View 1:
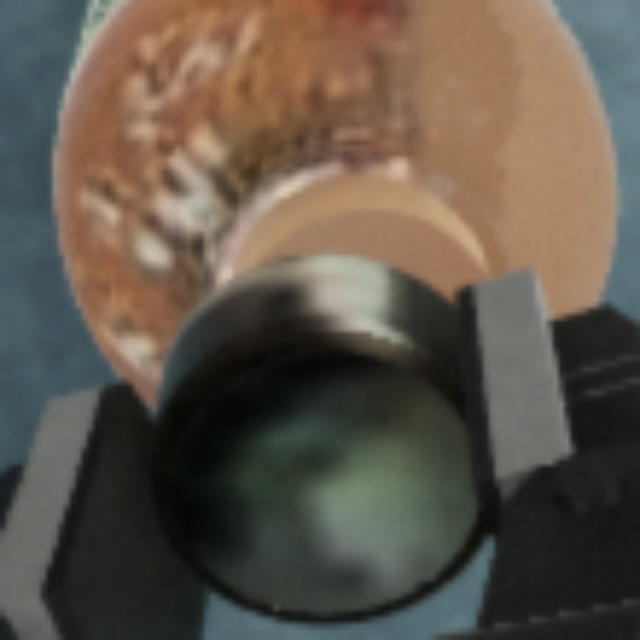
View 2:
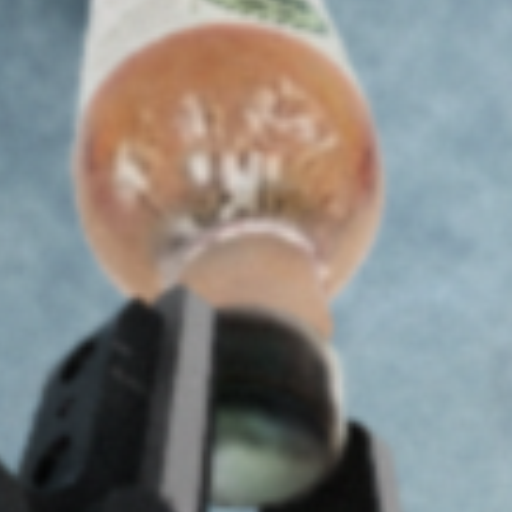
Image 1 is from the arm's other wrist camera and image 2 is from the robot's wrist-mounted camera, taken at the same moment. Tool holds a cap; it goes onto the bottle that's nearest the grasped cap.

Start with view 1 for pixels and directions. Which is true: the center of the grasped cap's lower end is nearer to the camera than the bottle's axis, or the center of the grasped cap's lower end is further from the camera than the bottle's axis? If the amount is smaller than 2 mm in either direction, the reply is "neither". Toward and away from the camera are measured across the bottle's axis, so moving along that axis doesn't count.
neither

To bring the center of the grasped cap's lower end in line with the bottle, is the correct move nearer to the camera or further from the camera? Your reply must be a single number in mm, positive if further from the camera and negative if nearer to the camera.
-0.7

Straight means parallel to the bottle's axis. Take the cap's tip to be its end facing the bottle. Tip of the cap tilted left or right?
Right

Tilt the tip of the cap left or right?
Left

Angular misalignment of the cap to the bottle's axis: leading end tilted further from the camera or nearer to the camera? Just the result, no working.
Nearer

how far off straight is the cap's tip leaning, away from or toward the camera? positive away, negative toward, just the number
-7.7°
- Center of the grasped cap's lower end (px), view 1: (327, 403)
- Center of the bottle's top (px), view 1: (365, 343)
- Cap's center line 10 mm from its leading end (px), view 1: (329, 462)
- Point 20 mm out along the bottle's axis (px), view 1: (382, 424)
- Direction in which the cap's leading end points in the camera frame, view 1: [-0.07, -0.26, 0.96]
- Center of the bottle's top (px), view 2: (255, 336)
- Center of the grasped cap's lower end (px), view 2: (244, 374)
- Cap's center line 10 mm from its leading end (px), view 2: (240, 425)
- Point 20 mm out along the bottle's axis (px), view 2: (269, 428)
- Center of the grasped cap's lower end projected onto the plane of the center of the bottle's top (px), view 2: (237, 323)
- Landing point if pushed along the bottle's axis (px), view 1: (321, 357)
